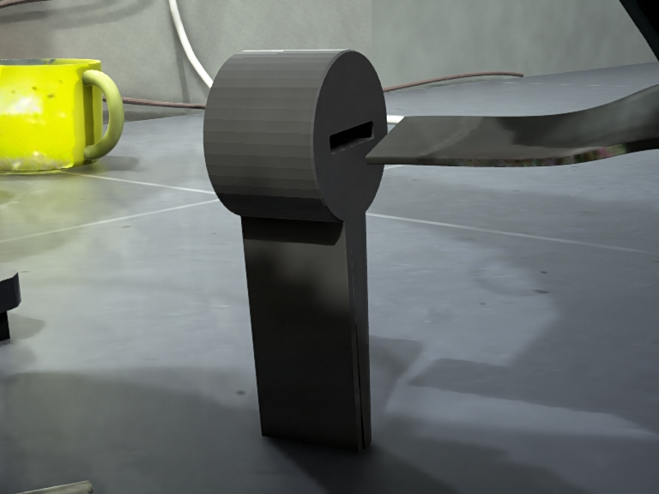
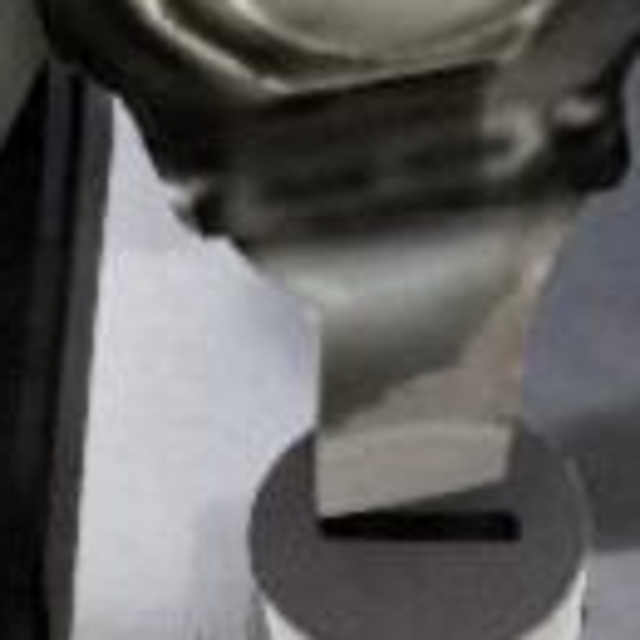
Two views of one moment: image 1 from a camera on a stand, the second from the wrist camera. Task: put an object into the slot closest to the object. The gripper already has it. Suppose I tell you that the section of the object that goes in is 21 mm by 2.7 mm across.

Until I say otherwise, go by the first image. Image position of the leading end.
(384, 139)
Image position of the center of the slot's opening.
(352, 137)
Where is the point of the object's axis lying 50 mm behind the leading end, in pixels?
(612, 145)
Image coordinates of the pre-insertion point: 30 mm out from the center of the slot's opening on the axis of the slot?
(481, 140)
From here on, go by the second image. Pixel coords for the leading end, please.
(412, 494)
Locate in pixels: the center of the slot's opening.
(418, 526)
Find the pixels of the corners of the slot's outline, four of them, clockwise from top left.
(319, 507), (520, 510), (519, 541), (316, 538)
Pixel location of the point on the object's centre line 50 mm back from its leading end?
(394, 236)
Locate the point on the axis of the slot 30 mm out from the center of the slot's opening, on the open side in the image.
(408, 398)
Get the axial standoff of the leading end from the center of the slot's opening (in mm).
7.3 mm
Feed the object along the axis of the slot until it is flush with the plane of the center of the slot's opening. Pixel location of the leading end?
(414, 522)
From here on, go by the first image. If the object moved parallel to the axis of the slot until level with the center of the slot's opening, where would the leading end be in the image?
(353, 138)
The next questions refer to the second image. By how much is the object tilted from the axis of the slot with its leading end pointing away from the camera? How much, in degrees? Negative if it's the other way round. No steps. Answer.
0
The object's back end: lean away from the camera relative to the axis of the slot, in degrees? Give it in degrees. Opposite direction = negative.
0
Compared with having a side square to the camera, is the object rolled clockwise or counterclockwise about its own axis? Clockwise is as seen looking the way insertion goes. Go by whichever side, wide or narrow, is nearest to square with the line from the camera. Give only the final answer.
counterclockwise
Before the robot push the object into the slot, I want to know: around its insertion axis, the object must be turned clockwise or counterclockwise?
Clockwise
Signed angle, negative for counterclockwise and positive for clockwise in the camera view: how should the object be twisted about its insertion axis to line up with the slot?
17°
